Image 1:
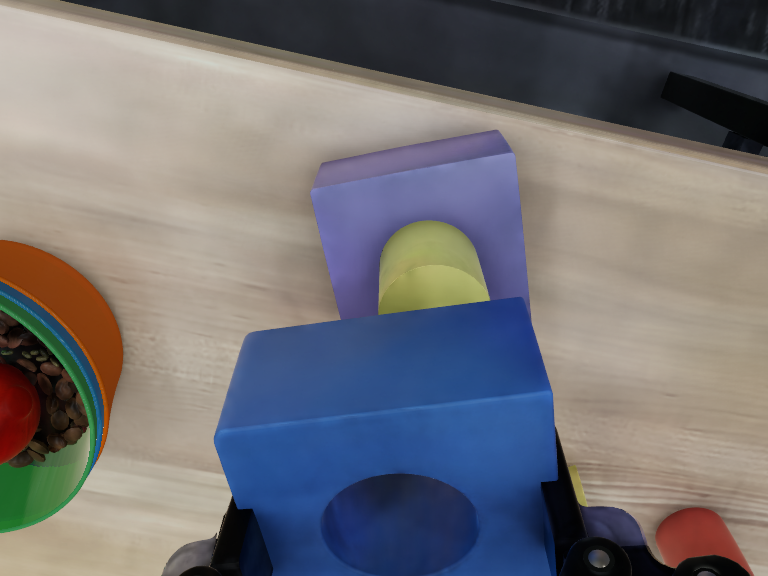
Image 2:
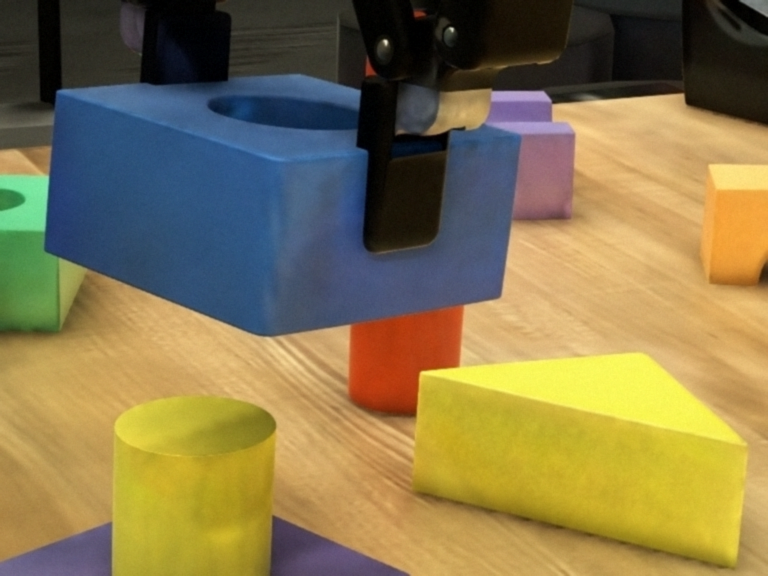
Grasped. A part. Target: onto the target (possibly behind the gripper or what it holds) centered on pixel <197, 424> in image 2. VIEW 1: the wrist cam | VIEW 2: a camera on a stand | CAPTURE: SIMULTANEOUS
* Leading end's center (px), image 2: [275, 275]
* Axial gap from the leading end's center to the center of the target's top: 37.4 mm

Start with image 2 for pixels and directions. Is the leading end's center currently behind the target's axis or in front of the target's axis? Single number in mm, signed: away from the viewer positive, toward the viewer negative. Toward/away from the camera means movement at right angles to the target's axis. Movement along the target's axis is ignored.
-2.4

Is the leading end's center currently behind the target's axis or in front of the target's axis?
In front
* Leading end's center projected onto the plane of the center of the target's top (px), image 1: [399, 354]
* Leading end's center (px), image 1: [400, 421]
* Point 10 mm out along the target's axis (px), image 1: [436, 333]
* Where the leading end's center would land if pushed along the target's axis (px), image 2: [274, 427]
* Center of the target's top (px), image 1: [434, 318]
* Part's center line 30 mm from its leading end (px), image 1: [400, 503]
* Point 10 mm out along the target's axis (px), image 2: [196, 384]
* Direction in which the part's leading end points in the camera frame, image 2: [-0.11, 0.96, 0.25]

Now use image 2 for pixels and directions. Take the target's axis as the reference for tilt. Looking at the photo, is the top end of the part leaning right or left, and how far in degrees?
Right, 5°

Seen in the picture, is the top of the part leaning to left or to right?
right

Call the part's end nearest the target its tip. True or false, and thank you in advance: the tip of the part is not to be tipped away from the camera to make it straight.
False

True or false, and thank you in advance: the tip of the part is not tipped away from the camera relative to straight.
True

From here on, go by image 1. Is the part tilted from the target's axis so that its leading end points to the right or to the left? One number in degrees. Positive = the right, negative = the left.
1

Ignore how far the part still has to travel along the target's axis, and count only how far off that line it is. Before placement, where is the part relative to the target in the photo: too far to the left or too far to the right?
It's too far to the left.

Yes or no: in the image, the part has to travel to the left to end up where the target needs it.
No
